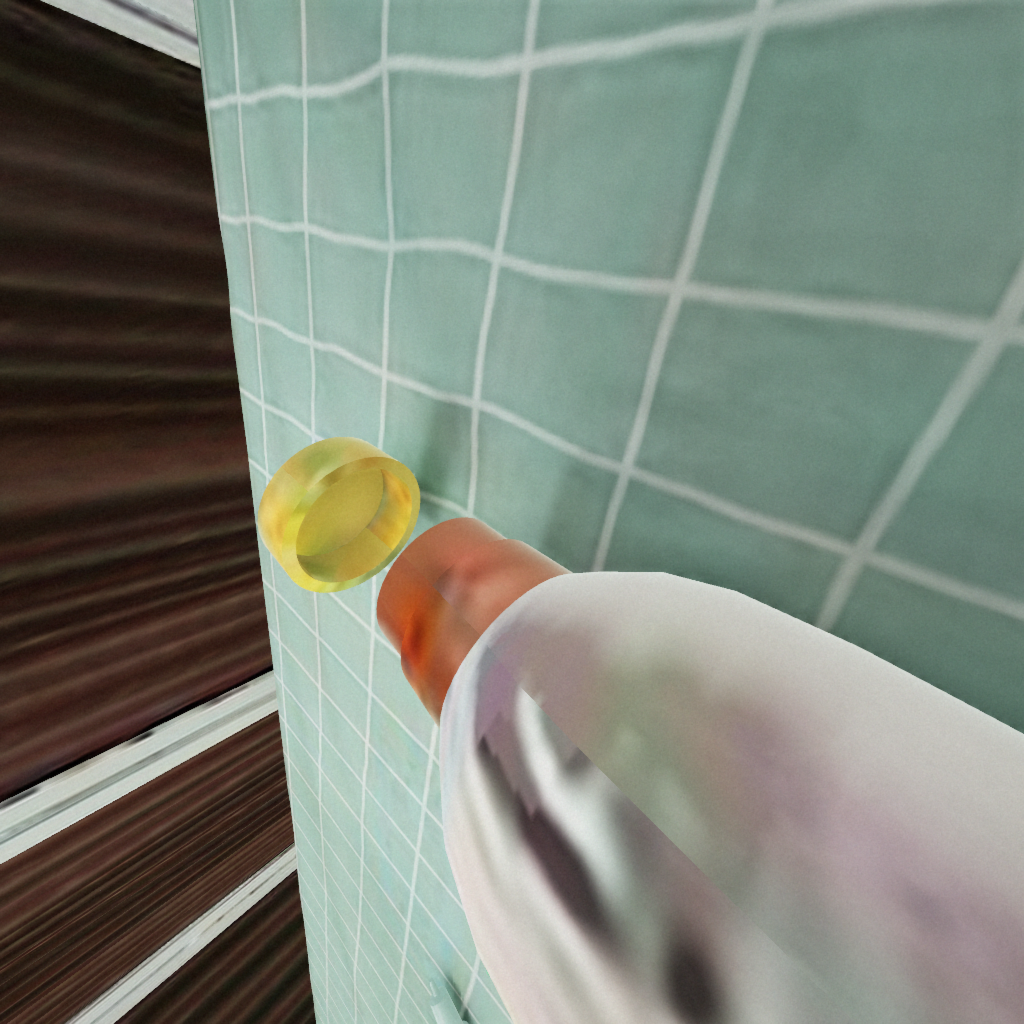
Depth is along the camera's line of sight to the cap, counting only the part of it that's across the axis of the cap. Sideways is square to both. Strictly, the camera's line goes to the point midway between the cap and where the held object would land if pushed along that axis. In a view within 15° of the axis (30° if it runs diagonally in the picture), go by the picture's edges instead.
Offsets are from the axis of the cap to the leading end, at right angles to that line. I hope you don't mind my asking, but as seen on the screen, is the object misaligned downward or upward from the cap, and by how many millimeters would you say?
Upward, 3 mm

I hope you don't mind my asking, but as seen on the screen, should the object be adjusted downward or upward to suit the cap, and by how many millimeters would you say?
Downward, 3 mm

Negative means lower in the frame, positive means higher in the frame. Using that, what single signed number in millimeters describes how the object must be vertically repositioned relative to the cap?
-3 mm

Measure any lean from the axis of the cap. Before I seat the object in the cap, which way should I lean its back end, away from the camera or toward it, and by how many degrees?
Away from the camera, by 8.7 degrees.

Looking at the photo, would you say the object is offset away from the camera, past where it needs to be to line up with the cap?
No

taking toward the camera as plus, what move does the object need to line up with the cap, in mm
-2 mm
